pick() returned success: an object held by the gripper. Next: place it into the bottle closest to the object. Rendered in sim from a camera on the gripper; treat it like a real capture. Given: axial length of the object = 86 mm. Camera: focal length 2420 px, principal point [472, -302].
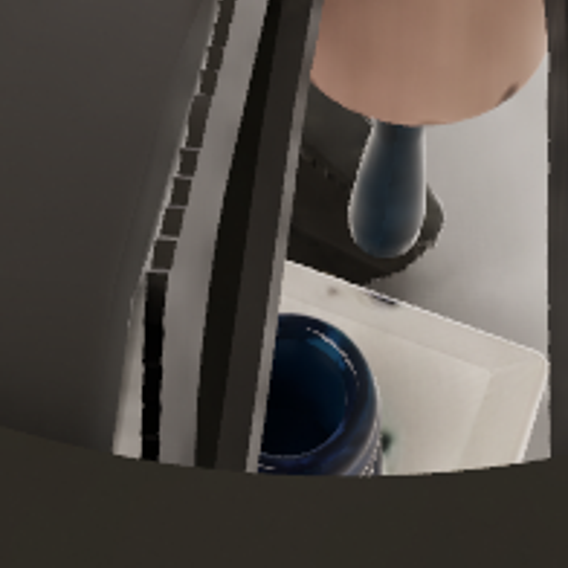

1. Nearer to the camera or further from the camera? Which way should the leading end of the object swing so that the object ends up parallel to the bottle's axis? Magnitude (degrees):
4 degrees further

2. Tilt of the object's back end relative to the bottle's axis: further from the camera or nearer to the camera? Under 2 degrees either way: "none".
Further

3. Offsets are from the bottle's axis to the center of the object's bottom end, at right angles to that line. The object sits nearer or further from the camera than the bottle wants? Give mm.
Further, 9.4 mm.

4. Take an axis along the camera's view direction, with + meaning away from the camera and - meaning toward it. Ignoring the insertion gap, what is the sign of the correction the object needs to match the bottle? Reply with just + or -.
-
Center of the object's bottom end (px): [383, 236]
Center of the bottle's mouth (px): [286, 392]
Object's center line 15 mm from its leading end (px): [401, 107]
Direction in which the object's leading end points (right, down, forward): [-0.10, 0.67, 0.74]
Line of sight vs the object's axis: 30 degrees
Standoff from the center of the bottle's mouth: 3.9 mm
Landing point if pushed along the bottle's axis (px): [379, 262]
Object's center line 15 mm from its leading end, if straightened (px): [399, 124]
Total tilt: 4 degrees
